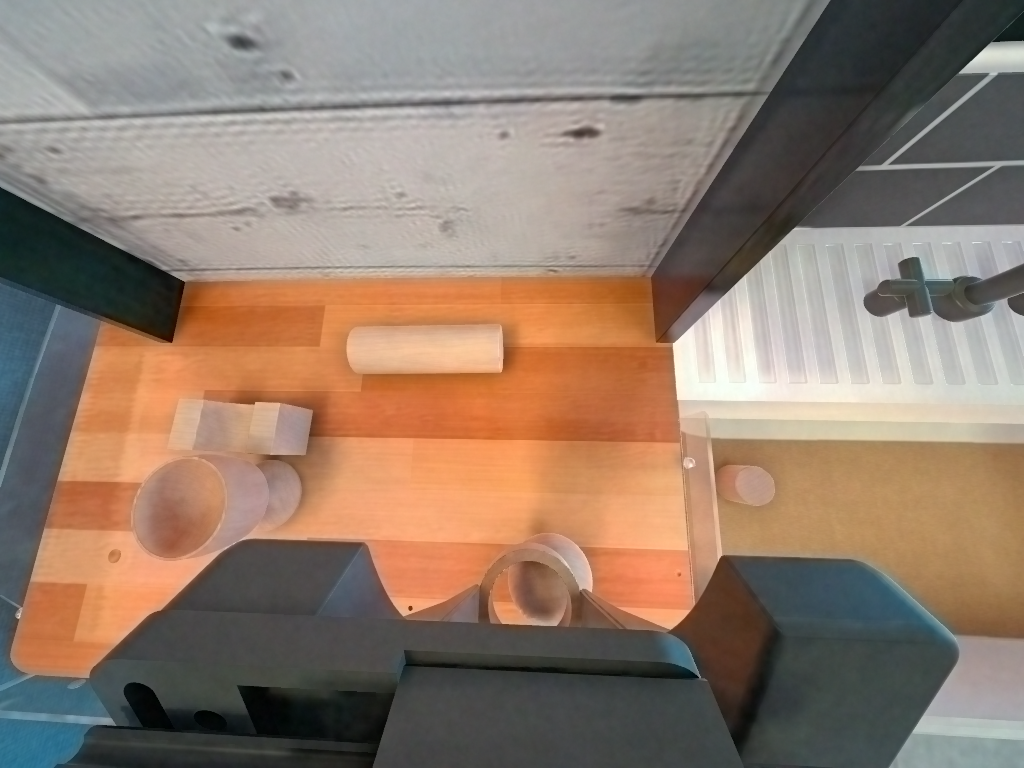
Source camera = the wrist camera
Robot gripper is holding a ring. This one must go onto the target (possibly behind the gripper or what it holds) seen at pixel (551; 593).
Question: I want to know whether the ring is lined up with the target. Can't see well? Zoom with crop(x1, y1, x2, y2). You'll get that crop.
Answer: crop(480, 490, 670, 680)
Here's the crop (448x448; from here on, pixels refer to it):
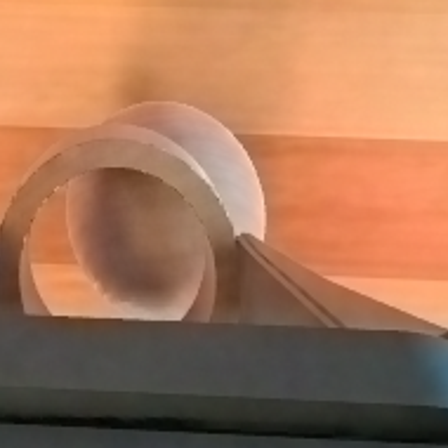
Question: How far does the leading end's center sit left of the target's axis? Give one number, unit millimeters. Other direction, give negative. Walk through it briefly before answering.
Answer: Leading end at (116, 246), target at (169, 243)
Gap along the axis ≈ 3.1 mm
Pushed straight on, it lands at (116, 239)
Its miss has a component of 52.3 px left
Scale that way ≈ 5.42 px/mm
Offset = 52.3 / 5.42 = 9.6 mm
Answer: 9.6
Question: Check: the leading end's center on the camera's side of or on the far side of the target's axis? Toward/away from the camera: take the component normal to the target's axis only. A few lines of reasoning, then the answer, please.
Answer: Leading end at (116, 246), target at (169, 243)
Gap along the axis ≈ 3.1 mm
Pushed straight on, it lands at (116, 239)
Its miss has a component of 5.8 px towards the camera
Scale that way ≈ 5.98 px/mm
Offset = 5.8 / 5.98 = 1.0 mm
Answer: Camera's side
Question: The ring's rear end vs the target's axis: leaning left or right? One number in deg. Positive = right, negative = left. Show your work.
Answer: Leading end at (116, 246)
10 mm back along its center line: (117, 264)
If it were straight, that would be at (116, 268)
The difference has a component of 0.9 px right
At about 5.9 px/mm, that's 0.9 / 5.9 = 0.2 mm
Its rear end leans asin(0.2 / 10) = 1° that way, so its leading end points left
Answer: 1
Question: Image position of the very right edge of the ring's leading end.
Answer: (230, 241)
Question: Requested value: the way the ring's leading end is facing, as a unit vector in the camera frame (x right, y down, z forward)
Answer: [0.04, 0.27, 0.96]
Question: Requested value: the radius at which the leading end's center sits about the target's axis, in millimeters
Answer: 9.7 mm
